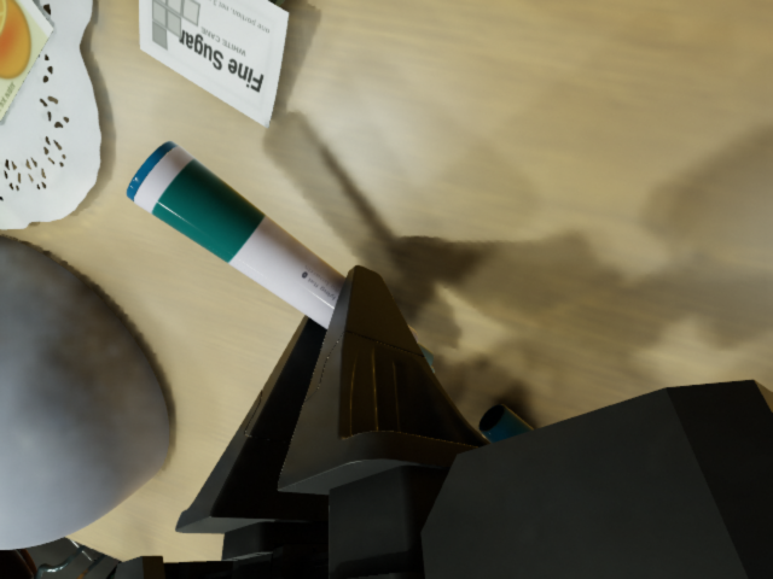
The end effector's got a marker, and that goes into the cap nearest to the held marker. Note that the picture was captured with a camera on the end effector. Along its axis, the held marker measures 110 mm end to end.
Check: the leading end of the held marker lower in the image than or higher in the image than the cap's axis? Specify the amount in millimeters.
Lower, 3.0 mm

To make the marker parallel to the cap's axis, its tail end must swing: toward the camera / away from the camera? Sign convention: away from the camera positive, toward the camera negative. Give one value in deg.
14

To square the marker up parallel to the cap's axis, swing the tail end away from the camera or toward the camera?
Away

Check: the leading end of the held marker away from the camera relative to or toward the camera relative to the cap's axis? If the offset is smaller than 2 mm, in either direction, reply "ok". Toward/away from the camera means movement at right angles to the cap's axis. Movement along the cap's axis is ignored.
Toward

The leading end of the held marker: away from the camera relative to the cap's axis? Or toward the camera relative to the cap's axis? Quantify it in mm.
Toward, 5.7 mm

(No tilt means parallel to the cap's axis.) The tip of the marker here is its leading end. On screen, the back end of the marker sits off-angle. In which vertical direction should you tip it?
Up

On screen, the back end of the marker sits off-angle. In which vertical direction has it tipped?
Down

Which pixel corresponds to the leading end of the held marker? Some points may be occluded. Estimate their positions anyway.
(433, 373)

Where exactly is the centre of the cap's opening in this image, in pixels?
(491, 417)

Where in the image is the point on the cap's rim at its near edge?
(497, 422)

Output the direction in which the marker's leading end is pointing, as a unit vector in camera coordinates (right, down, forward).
[0.74, 0.58, 0.34]

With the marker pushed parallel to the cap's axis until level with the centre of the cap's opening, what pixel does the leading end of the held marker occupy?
(491, 428)

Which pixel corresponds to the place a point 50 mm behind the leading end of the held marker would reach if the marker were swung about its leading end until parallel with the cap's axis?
(331, 277)
